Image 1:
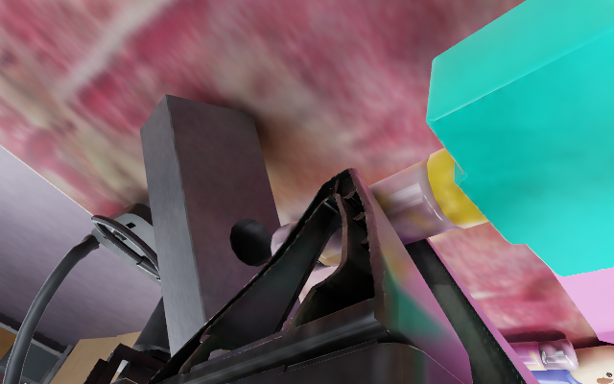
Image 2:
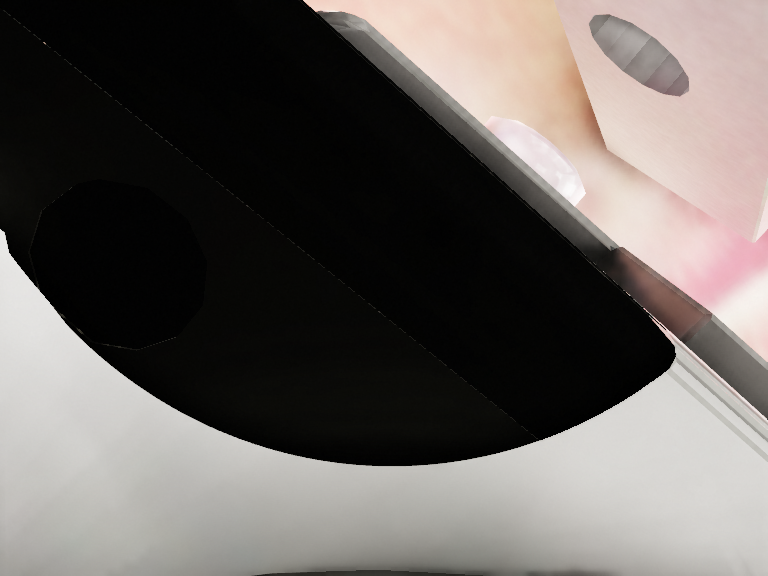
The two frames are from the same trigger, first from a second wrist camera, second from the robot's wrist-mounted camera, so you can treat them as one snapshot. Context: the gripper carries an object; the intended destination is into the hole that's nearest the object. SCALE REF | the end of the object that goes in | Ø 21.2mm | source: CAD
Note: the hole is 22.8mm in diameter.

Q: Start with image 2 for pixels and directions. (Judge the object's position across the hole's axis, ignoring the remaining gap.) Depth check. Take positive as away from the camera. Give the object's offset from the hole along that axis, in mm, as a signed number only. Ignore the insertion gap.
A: -12.9
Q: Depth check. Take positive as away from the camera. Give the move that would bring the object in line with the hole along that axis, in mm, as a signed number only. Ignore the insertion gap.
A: +12.9
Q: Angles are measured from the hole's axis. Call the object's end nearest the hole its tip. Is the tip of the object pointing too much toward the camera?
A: No
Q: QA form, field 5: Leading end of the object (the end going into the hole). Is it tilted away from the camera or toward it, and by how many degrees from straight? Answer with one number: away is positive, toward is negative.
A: 4°
